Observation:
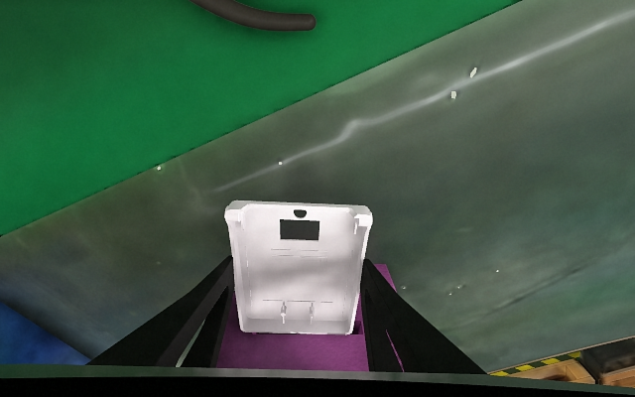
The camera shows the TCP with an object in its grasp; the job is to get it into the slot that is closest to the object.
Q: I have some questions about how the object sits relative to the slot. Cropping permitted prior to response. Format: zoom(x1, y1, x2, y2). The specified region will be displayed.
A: zoom(180, 160, 400, 380)
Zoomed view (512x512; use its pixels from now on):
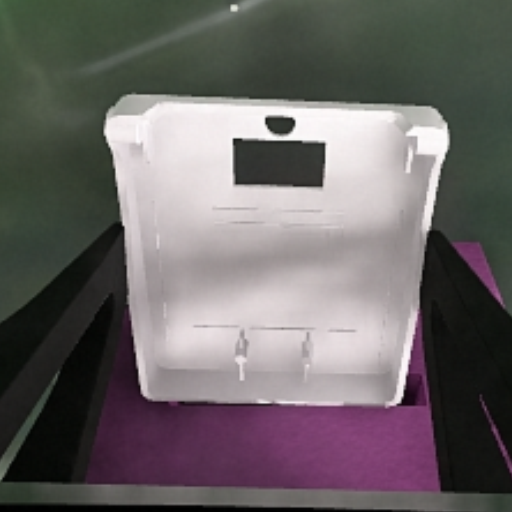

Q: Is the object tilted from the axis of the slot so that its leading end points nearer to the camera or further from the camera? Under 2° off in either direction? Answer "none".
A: further

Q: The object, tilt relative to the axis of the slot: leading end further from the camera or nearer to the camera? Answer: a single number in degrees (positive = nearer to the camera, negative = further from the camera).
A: -4

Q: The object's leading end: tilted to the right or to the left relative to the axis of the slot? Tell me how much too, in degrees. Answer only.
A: 1° left

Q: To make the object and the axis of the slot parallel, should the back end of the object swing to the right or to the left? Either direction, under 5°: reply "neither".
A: neither

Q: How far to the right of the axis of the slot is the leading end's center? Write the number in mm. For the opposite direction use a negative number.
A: -6.9

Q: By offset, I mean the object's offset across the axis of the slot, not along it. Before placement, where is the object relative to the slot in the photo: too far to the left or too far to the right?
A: It's too far to the left.

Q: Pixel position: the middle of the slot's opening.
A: (299, 388)

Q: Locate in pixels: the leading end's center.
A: (273, 388)

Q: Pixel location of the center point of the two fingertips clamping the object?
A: (276, 245)

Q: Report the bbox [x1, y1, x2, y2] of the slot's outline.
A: [167, 371, 427, 406]

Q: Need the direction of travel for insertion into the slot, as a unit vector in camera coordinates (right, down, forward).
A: [-0.03, 0.91, 0.42]

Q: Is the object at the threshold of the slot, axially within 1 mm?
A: yes

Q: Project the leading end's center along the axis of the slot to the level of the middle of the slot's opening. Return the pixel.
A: (273, 391)

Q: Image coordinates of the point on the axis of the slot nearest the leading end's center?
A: (299, 386)
